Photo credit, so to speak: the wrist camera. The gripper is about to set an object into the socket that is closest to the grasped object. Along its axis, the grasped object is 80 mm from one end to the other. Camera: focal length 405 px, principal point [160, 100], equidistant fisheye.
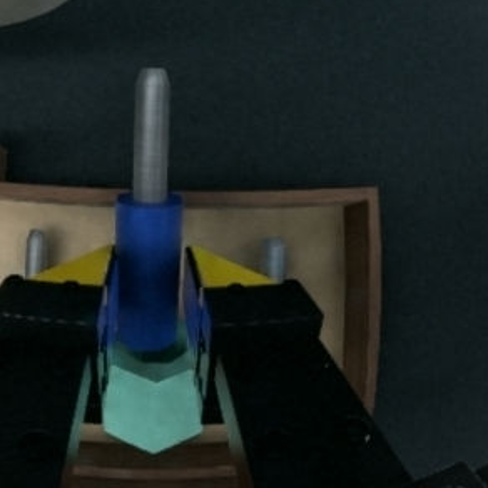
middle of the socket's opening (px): [155, 342]
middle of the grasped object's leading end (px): [146, 334]
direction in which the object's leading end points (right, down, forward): [-0.03, 1.00, 0.04]
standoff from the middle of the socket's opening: 3.0 mm
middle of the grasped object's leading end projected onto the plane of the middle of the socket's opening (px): [146, 341]
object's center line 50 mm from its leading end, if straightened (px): [149, 183]
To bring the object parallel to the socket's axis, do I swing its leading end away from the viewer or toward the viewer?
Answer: away
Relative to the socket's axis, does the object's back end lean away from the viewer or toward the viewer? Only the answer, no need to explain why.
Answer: away
